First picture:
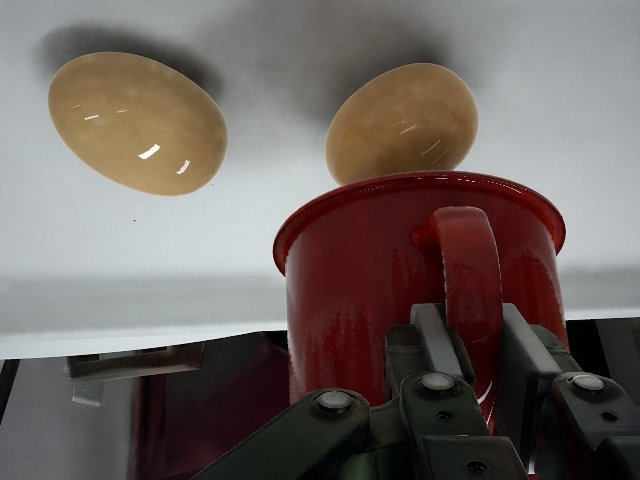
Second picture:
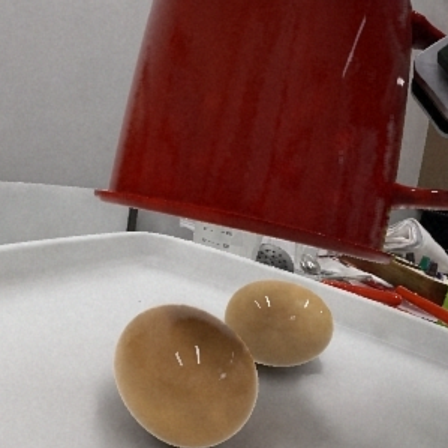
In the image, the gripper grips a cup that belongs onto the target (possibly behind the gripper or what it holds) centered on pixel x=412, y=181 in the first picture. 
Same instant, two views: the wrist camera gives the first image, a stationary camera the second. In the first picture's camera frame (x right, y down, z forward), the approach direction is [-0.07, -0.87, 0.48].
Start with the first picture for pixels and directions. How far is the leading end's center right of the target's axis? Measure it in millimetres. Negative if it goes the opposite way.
-3
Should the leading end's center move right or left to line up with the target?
Right
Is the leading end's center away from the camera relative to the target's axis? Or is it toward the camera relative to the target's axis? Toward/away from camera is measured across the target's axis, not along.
Toward
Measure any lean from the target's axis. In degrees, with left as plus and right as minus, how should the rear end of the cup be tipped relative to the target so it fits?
-3.1°
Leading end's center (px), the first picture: [414, 243]
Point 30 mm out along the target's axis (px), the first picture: [424, 255]
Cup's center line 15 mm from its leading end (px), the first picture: [418, 286]
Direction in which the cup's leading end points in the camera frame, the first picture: [-0.02, -0.89, 0.46]
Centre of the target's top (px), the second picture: [196, 313]
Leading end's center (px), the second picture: [245, 227]
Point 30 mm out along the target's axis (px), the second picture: [214, 221]
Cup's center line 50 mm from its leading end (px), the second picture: [275, 74]
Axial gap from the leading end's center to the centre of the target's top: 30 mm
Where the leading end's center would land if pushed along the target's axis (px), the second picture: [226, 318]
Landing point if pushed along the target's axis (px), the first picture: [402, 167]
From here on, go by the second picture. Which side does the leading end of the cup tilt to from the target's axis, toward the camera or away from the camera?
Toward
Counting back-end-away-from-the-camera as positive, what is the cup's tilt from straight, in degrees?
3.2 degrees
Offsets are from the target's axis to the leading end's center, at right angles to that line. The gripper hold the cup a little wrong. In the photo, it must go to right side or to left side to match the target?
Left side
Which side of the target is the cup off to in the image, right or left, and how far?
Right, 10 mm
